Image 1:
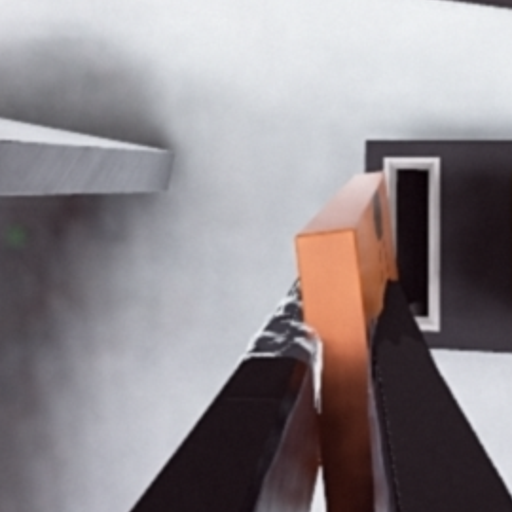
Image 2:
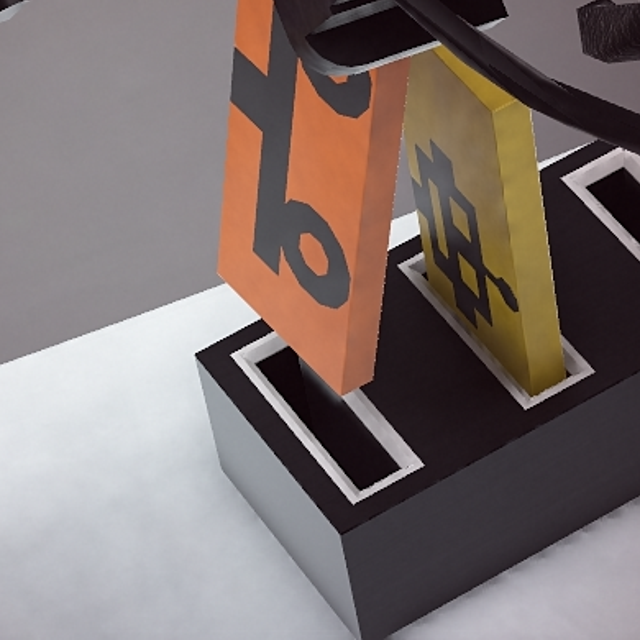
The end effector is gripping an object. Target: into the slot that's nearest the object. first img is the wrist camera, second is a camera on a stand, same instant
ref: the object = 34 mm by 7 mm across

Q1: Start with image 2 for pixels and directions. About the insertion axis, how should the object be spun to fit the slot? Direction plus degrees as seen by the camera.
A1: CW 7°

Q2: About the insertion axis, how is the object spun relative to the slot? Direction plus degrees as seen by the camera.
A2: CCW 7°

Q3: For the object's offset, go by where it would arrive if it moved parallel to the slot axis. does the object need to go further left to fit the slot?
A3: no

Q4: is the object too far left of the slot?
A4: yes

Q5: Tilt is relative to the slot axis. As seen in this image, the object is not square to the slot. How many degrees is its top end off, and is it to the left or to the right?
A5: 12 degrees, to the right

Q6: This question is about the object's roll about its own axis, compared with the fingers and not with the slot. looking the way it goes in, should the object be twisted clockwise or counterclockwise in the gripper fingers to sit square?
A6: clockwise

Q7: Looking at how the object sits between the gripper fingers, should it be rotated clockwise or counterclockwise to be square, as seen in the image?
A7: Clockwise

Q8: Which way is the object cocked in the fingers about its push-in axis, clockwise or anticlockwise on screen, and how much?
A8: anticlockwise, 8°

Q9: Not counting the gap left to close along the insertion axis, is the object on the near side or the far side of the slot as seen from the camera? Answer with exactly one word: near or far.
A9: near

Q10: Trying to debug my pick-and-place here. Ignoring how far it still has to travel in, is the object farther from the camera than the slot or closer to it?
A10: Closer

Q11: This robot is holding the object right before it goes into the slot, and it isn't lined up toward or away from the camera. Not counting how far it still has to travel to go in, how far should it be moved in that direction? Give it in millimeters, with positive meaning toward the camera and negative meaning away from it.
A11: -1.2 mm
